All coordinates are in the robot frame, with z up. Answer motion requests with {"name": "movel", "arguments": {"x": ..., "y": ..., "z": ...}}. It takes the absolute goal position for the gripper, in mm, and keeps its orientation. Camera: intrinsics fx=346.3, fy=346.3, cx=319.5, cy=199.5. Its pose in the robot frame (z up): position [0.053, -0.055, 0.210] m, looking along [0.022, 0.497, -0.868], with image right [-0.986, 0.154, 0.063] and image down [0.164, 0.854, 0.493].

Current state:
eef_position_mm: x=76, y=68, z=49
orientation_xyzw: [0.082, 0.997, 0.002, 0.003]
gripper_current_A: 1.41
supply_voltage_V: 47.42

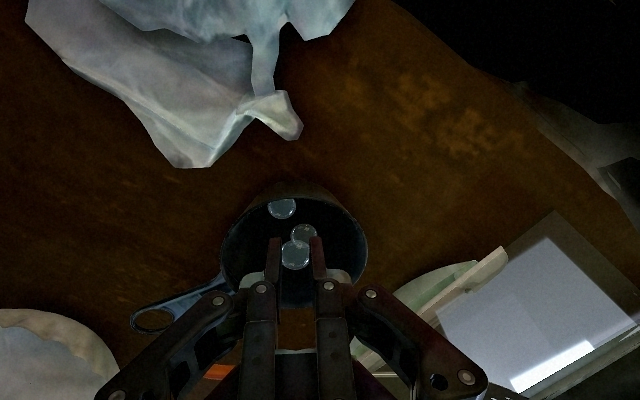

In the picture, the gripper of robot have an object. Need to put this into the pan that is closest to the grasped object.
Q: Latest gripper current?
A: 1.41 A
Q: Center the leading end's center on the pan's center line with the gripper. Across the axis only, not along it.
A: {"name": "movel", "arguments": {"x": 79, "y": 78, "z": 49}}
